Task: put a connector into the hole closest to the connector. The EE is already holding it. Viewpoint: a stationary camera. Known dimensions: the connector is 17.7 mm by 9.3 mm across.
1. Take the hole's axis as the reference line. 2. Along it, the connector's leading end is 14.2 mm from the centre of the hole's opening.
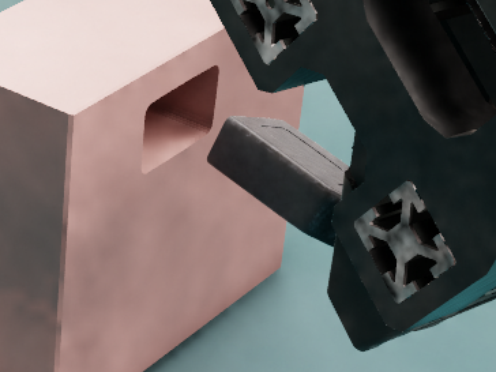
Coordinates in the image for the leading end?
(243, 139)

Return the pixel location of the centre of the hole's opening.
(180, 119)

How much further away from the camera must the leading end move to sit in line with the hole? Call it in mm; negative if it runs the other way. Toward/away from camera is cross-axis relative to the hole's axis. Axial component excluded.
3

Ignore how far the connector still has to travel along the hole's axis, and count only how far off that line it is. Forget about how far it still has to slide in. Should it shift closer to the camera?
No

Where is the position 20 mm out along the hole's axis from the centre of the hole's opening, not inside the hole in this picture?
(278, 158)

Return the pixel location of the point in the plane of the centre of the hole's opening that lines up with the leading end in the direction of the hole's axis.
(174, 111)

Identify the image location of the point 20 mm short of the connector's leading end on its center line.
(330, 201)

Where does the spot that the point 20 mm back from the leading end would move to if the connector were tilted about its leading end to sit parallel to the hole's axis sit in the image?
(346, 180)

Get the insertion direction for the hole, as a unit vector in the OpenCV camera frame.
[-0.80, -0.37, 0.48]

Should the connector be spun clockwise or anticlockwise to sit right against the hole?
anticlockwise

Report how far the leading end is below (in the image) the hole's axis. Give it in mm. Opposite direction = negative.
-1

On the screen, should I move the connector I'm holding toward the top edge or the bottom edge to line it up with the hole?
bottom

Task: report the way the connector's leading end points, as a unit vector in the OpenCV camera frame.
[-0.66, -0.55, 0.51]

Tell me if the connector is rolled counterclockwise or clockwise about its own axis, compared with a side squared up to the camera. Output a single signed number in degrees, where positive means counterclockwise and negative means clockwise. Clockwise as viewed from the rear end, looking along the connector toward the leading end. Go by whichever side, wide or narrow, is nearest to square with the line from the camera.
17

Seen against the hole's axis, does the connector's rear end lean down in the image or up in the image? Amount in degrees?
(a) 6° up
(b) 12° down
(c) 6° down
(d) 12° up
b

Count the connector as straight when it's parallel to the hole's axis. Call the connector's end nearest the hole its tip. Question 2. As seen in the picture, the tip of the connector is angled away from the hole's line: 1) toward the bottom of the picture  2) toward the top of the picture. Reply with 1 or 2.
2

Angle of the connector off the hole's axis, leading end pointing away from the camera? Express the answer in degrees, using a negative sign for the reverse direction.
4

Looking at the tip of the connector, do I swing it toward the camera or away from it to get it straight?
Toward

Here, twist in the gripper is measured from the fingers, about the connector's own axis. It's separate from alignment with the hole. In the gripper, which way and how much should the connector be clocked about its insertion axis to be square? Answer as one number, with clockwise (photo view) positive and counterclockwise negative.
-18°
